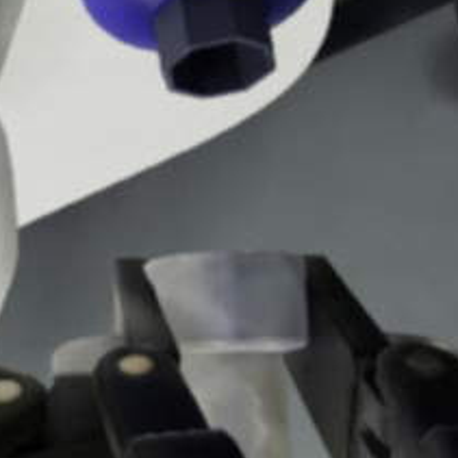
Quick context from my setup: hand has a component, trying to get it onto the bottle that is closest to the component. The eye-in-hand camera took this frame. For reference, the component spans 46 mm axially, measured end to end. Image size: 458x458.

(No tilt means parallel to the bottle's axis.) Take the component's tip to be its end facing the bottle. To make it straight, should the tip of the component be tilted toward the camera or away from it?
The tip should be tilted 10° away from the camera.

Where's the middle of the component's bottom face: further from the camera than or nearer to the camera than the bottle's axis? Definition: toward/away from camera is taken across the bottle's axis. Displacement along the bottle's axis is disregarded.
further

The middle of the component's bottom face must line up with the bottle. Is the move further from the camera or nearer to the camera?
nearer

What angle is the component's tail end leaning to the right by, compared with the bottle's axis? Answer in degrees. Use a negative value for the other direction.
-6

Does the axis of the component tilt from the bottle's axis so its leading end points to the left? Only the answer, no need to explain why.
no

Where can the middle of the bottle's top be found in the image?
(219, 69)

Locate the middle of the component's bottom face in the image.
(222, 262)

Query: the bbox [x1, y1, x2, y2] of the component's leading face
[143, 250, 304, 272]

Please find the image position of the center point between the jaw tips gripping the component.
(215, 301)

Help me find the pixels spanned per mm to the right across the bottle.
5.2

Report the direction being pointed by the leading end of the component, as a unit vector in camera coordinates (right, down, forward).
[-0.02, -0.96, 0.28]

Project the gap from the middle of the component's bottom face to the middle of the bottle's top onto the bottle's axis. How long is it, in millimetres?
36.9 mm

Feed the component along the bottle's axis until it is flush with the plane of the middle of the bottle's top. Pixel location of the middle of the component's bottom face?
(192, 86)

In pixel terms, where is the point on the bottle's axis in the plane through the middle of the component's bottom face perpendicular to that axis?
(252, 249)
